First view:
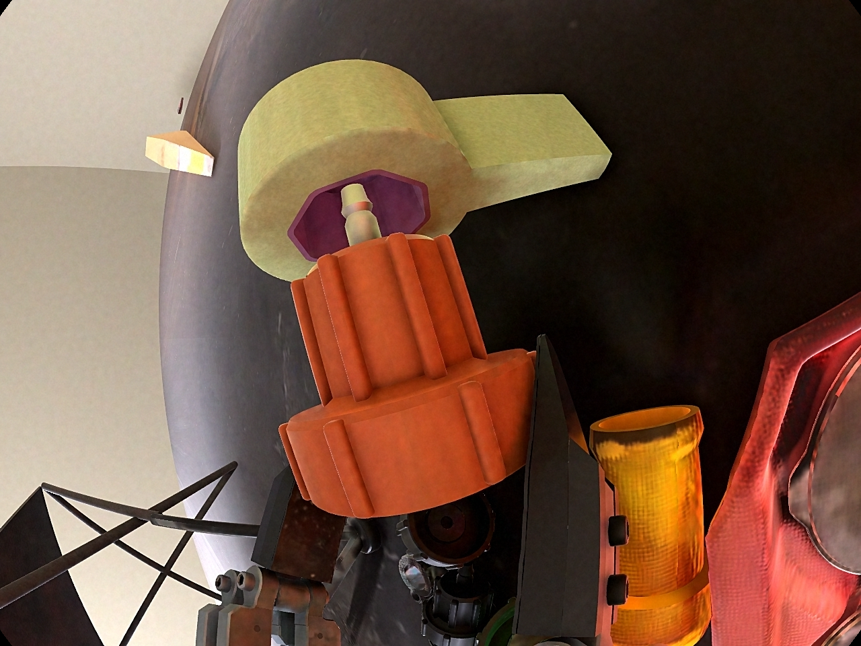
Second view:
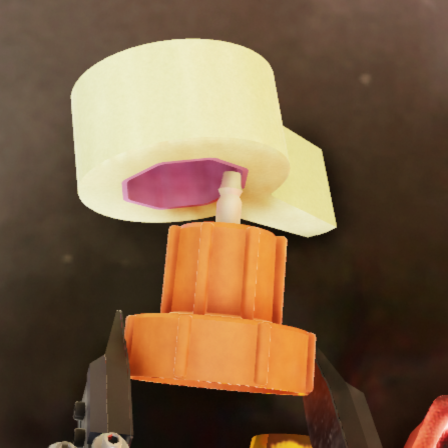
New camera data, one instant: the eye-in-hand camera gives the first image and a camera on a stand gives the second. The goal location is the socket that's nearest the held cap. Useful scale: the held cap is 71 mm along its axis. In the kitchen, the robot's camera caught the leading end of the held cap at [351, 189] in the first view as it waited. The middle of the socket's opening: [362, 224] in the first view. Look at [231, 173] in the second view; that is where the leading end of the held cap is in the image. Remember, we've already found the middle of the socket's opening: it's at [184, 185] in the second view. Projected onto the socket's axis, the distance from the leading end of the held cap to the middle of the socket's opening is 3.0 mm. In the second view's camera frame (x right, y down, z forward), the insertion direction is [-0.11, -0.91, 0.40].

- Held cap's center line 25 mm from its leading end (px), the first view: [375, 277]
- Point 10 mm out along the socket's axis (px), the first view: [369, 249]
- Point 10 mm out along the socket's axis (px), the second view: [188, 211]
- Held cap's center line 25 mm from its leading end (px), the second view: [225, 245]
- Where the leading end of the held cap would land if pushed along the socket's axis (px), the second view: [230, 165]
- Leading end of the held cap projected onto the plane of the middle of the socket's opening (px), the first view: [349, 181]
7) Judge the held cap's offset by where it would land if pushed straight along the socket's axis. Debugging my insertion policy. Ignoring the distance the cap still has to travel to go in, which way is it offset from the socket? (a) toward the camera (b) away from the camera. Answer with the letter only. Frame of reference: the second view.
a
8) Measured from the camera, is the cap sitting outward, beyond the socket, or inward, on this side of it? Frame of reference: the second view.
Inward
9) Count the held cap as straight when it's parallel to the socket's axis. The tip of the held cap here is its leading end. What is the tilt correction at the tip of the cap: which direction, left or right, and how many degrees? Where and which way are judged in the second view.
Left, 13°
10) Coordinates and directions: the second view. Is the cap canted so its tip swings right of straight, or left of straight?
Right
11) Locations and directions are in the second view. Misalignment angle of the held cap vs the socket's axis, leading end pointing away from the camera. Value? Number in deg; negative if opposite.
-7
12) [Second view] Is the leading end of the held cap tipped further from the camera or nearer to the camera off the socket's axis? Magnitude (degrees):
Nearer, 7°
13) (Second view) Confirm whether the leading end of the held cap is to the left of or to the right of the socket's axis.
Right
